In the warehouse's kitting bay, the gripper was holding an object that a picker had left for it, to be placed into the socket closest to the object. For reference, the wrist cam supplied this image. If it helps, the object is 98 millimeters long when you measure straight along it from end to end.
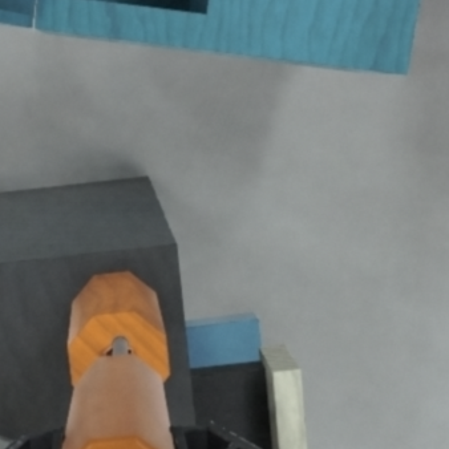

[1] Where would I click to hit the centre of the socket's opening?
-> (119,360)

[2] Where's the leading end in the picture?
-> (120,342)

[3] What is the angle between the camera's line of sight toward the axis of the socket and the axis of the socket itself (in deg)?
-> 16 degrees

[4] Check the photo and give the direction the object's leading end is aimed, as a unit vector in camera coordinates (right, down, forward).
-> [0.00, -0.10, 0.99]

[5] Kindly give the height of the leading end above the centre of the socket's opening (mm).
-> 14.6 mm

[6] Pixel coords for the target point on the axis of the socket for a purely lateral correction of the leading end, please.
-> (120,380)

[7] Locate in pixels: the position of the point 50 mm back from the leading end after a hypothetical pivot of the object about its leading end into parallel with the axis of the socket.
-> (126,424)

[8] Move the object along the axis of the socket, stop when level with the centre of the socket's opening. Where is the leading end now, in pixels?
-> (119,325)

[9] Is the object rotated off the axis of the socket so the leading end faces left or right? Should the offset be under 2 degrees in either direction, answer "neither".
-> neither

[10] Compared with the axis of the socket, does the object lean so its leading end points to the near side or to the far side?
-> Far side

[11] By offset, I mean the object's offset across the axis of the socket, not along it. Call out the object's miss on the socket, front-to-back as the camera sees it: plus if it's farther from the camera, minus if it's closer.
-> -8.1 mm

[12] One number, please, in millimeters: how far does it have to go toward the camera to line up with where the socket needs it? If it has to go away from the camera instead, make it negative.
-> -8.1 mm
